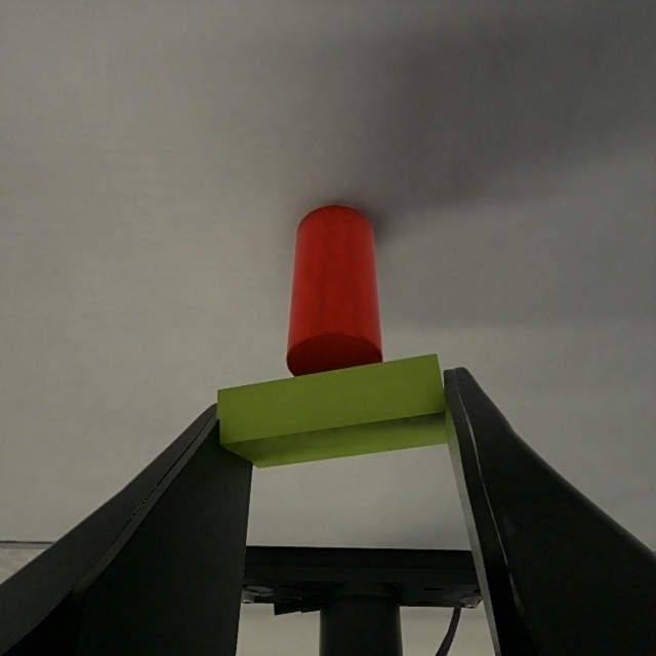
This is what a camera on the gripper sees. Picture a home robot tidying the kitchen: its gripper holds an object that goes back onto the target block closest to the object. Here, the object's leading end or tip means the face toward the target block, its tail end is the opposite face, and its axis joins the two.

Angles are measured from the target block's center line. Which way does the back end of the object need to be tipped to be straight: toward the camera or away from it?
The back end needs to be tipped toward the camera.

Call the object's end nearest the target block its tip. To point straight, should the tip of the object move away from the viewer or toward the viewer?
away

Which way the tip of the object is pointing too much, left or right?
It points too much to the left.
